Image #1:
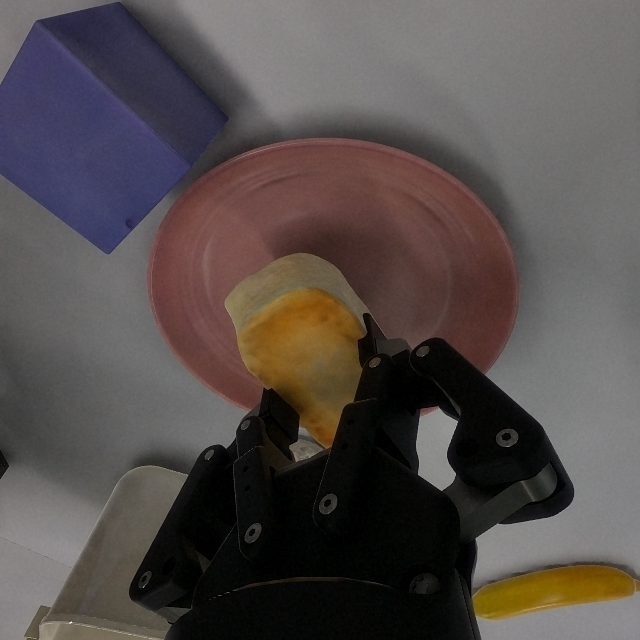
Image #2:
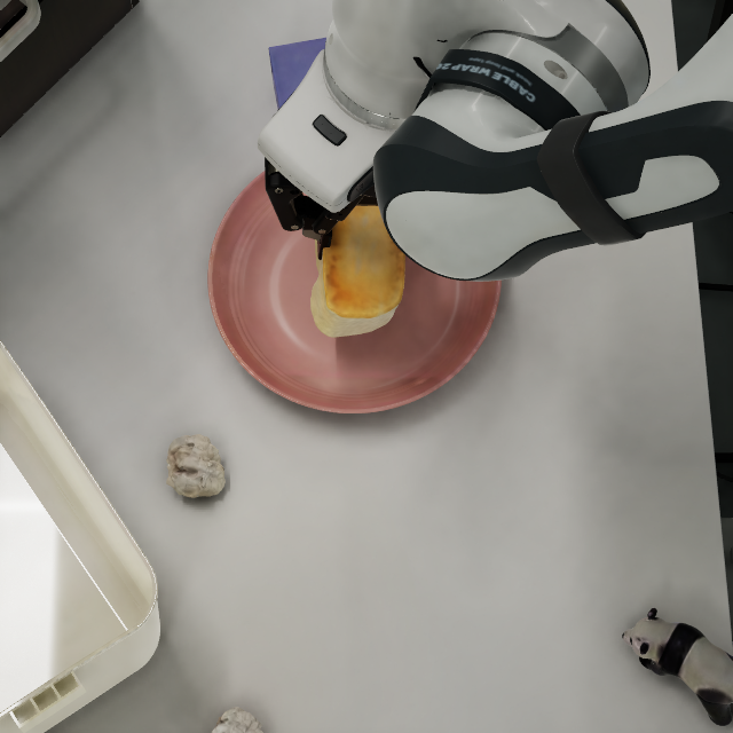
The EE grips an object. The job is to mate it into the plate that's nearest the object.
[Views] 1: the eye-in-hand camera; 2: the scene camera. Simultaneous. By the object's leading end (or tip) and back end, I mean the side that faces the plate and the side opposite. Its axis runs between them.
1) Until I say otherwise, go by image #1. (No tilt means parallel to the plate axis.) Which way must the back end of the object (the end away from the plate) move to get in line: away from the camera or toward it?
Away from the camera
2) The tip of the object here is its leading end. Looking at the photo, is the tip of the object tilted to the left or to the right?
To the left.
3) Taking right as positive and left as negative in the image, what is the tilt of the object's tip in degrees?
-8°
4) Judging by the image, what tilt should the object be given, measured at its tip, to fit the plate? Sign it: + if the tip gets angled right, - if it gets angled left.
8°
